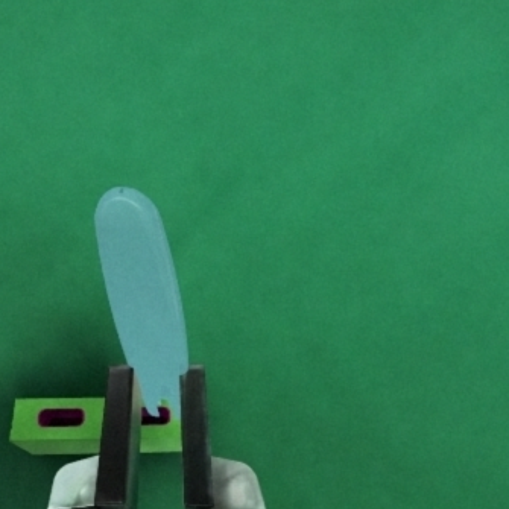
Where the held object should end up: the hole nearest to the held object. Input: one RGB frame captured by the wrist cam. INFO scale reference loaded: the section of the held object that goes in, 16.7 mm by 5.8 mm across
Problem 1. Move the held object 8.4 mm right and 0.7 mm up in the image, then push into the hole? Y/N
No. That move goes the wrong way. Tilt the held object's rear end 5° right, pivoting on its leading end. Turn it 11° counterclockwise, as seen from its rear end. Shift the held object 8.4 mm left and 0.7 mm up in the image. Then push it straight in.

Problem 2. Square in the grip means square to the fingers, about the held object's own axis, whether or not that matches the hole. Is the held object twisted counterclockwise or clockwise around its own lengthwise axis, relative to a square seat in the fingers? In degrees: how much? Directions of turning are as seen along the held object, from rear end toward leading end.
clockwise, 10°
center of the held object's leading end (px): [167, 411]
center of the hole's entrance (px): [147, 415]
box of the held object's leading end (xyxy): [148, 402, 187, 420]
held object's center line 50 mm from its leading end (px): [158, 366]
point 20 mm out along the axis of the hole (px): [146, 402]
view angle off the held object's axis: 15°
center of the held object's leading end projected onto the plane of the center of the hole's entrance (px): [167, 417]
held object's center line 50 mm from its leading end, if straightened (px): [174, 364]
